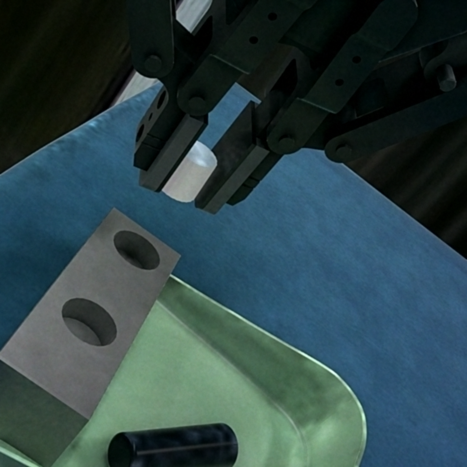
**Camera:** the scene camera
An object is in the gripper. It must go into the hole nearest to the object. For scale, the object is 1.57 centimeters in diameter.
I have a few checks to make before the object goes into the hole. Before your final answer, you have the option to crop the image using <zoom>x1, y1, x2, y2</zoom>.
<zoom>70, 110, 270, 310</zoom>
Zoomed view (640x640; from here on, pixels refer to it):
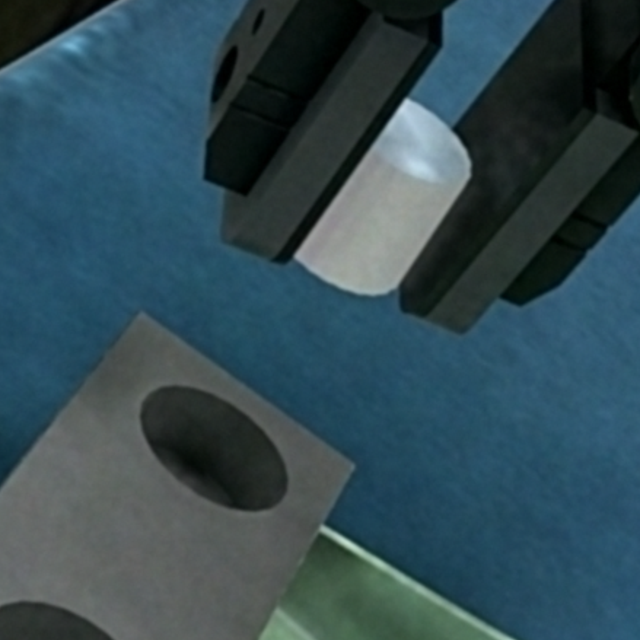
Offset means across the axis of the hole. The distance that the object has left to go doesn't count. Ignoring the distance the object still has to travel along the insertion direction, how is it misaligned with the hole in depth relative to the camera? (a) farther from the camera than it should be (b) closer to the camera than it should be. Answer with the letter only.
a
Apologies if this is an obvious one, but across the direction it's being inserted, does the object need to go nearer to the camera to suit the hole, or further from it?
nearer
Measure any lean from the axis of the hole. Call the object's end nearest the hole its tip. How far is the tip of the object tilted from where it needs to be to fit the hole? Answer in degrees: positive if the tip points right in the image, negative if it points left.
+3°
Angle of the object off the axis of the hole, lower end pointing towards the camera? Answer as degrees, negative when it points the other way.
-1
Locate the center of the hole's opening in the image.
(214, 447)
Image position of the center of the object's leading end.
(336, 246)
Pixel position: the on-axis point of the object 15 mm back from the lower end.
(403, 144)
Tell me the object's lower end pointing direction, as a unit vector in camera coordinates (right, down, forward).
[-0.51, 0.70, 0.50]
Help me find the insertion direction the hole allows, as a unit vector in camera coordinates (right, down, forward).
[-0.56, 0.68, 0.47]
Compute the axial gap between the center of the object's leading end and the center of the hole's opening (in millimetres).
29 mm
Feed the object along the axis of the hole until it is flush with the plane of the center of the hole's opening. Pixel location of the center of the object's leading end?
(202, 426)
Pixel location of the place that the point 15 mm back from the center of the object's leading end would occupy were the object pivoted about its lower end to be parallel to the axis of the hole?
(410, 147)
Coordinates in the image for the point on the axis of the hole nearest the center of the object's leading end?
(350, 267)
